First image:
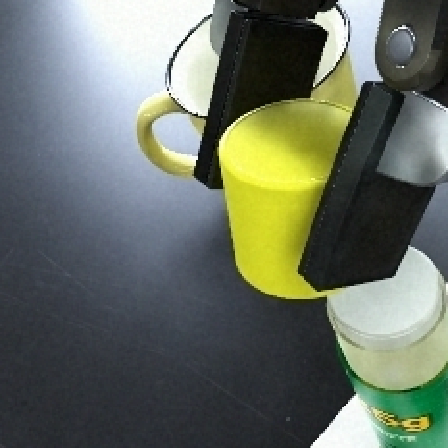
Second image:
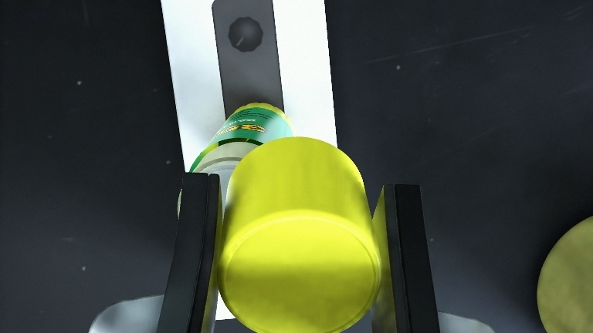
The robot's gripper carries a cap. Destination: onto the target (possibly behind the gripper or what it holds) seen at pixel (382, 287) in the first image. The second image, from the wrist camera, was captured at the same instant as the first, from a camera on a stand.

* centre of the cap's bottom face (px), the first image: [303, 249]
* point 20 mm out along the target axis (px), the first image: [368, 235]
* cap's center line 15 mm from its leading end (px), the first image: [299, 196]
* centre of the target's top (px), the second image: [230, 216]
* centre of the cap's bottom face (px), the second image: [295, 198]
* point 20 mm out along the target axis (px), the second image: [219, 245]
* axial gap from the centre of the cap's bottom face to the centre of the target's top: 9 mm
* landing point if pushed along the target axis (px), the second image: [296, 188]
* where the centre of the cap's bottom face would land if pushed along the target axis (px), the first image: [312, 270]
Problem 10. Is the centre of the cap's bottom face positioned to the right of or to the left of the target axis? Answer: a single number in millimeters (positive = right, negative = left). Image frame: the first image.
-14
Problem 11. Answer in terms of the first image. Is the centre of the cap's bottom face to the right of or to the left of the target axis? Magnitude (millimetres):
left, 14 mm
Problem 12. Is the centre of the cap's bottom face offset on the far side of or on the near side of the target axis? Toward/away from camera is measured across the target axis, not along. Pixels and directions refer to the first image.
far side
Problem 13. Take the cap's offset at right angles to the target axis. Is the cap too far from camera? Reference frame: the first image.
Yes
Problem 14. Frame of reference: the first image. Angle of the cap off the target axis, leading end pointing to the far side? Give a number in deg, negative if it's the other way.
-9
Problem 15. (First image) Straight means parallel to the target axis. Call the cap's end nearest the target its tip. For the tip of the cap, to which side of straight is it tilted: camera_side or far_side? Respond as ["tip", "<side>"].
["tip", "camera_side"]
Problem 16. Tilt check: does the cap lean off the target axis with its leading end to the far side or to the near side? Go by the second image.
near side
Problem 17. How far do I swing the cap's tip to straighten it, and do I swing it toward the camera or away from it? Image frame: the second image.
15°, away from the camera
